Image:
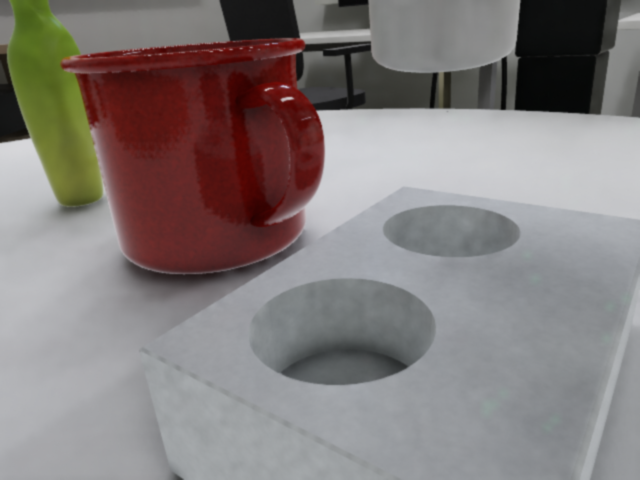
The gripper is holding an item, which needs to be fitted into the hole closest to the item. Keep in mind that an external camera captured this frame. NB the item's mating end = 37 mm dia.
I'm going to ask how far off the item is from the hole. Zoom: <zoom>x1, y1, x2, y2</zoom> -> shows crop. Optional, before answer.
<zoom>260, 0, 600, 340</zoom>
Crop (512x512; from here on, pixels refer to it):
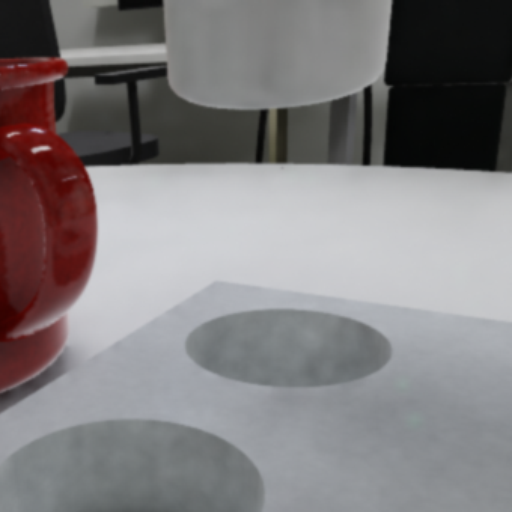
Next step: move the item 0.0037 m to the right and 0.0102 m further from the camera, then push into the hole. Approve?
Not yet. That move goes the wrong way. Tilt the item's tail end 9° further from the camera, pivoting on its lower end. Move the item 0.0037 m to the right and 0.0102 m nearer to the camera. Then guide it straight in.
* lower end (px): (273, 83)
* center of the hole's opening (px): (285, 343)
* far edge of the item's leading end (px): (274, 60)
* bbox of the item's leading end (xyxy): [171, 59, 381, 113]
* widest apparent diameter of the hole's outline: 207 px
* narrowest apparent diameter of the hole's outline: 78 px
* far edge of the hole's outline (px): (285, 308)
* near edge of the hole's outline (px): (285, 387)
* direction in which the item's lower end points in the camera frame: [0.12, 0.83, 0.54]
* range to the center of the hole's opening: 14.6 cm
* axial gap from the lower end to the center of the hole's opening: 0.0457 m
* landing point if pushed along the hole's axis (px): (266, 323)
